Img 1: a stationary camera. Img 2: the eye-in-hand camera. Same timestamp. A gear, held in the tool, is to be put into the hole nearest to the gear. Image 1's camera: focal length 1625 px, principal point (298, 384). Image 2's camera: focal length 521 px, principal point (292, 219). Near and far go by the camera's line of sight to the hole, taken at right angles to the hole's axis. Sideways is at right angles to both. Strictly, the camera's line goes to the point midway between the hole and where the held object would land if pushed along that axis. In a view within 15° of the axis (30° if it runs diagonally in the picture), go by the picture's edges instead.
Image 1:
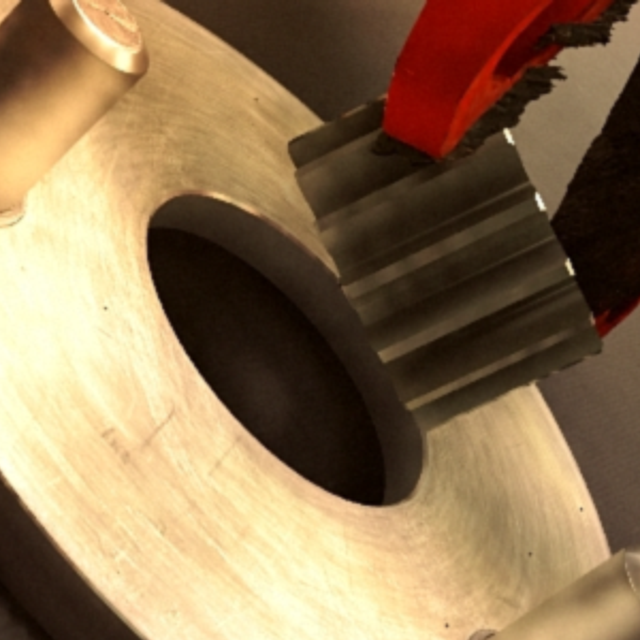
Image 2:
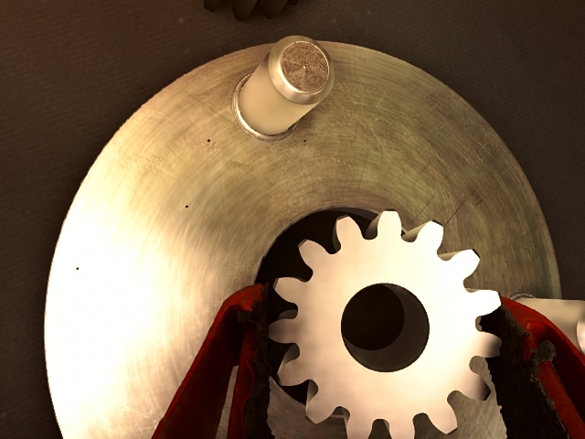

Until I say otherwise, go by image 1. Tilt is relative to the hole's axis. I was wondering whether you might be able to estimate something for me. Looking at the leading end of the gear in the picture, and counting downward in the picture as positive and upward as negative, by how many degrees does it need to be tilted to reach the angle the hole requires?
+15°
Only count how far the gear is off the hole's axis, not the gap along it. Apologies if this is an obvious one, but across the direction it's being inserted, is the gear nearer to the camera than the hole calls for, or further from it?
further
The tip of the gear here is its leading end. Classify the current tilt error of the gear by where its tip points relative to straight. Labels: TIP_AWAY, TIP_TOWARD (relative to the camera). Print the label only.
TIP_TOWARD
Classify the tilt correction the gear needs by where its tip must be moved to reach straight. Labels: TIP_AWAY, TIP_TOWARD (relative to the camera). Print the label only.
TIP_AWAY
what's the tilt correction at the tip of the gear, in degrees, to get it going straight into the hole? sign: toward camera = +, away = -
-18°
